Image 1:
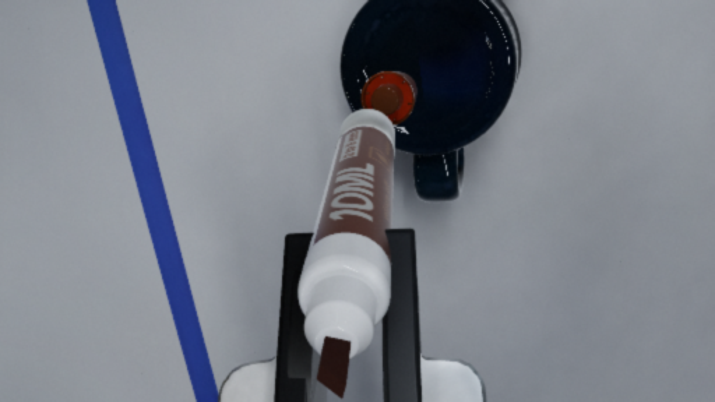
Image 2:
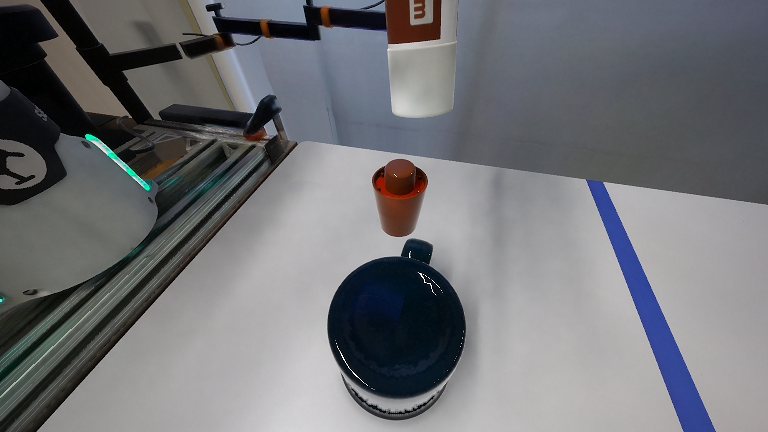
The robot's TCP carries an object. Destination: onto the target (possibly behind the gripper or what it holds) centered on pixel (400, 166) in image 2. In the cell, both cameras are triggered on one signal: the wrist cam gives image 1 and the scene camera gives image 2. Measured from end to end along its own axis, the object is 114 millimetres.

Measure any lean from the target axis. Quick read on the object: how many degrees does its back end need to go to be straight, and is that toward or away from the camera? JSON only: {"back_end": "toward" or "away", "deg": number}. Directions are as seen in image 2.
{"back_end": "toward", "deg": 11}
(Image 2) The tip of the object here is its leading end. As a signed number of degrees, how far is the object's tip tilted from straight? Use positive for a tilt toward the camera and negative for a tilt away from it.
+11°
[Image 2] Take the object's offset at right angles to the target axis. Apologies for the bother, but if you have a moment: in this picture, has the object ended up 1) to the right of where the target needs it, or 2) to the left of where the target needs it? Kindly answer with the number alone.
1
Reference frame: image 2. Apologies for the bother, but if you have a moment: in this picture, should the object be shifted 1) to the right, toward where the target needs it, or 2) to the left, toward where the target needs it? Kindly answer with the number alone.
2
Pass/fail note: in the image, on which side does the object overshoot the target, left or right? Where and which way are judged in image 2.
Right
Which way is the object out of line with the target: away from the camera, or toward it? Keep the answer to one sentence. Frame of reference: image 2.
It is out of line away from the camera.
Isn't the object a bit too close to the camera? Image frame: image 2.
No
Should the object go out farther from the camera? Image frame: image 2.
No
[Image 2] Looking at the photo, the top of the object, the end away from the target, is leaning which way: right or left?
left
